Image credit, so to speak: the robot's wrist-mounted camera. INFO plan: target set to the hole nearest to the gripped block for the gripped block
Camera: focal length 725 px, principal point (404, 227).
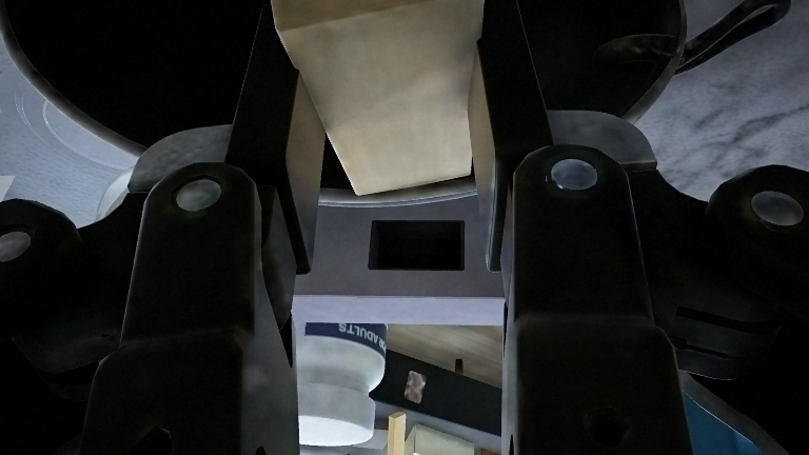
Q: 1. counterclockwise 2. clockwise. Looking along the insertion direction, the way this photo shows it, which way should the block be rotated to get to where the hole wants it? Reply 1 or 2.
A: 2
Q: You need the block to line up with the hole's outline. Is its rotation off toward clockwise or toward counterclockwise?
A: It's off toward counterclockwise.
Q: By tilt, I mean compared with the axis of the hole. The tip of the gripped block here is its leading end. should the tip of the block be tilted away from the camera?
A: no
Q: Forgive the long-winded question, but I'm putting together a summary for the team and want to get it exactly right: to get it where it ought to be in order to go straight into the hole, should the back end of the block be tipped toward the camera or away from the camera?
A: Away
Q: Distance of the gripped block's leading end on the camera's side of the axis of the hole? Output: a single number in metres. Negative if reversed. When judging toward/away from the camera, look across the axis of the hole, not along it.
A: 0.0119
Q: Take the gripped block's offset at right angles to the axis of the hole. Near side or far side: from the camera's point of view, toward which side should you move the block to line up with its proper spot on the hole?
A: Far side
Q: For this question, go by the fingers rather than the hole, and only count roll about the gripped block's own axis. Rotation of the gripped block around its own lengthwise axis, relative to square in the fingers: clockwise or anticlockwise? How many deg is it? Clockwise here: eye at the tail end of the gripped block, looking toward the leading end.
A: anticlockwise, 9°
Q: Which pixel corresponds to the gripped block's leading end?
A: (407, 155)
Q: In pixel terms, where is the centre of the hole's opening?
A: (416, 244)
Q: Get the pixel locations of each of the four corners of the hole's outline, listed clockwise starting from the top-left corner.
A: (375, 222), (460, 222), (460, 268), (371, 267)
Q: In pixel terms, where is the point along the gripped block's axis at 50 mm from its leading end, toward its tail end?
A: (387, 51)
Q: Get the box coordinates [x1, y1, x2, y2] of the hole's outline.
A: [371, 222, 460, 268]
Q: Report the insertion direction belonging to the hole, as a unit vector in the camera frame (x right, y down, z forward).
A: [0.08, 0.50, 0.86]
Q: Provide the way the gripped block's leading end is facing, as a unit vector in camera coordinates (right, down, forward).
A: [0.07, 0.22, 0.97]
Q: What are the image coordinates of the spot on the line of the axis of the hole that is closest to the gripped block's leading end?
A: (399, 114)
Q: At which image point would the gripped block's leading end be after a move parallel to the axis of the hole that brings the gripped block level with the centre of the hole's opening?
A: (423, 279)
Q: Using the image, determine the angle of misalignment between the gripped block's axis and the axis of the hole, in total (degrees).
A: 17°
